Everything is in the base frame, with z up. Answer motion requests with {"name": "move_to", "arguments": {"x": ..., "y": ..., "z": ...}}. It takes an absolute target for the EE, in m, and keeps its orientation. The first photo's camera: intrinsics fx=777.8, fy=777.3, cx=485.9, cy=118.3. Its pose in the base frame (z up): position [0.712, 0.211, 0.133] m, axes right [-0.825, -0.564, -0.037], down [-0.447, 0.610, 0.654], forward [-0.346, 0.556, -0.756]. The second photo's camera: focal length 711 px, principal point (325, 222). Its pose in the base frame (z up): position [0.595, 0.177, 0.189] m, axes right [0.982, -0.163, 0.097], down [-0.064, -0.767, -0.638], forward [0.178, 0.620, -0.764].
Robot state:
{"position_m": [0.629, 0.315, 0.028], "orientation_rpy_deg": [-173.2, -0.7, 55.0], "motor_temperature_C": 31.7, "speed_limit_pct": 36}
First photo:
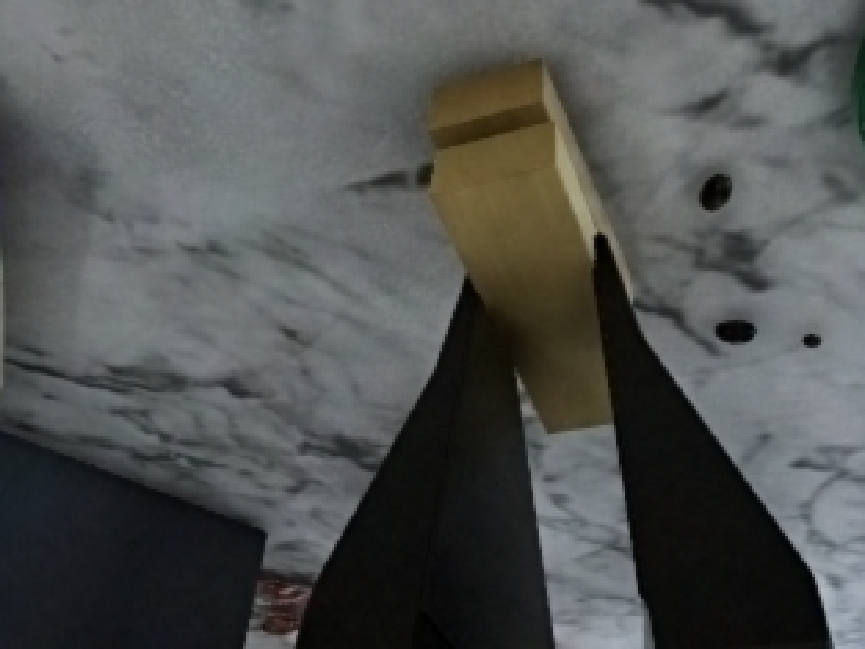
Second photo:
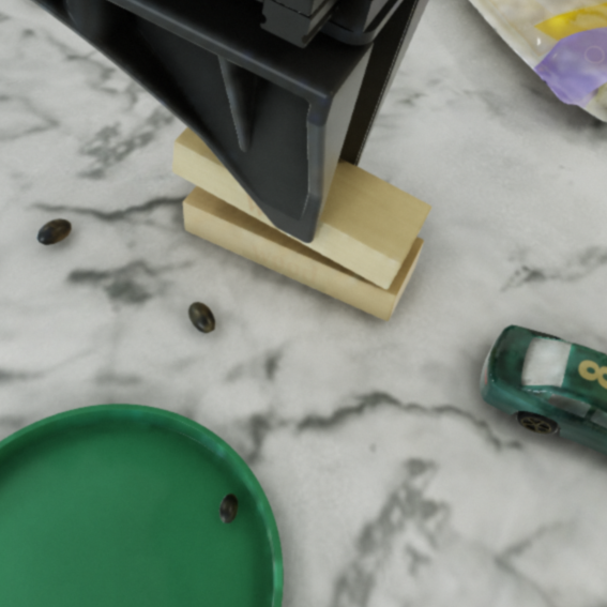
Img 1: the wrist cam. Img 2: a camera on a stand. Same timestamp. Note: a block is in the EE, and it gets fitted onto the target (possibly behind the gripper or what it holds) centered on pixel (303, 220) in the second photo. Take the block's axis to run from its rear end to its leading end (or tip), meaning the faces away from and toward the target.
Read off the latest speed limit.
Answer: 36%
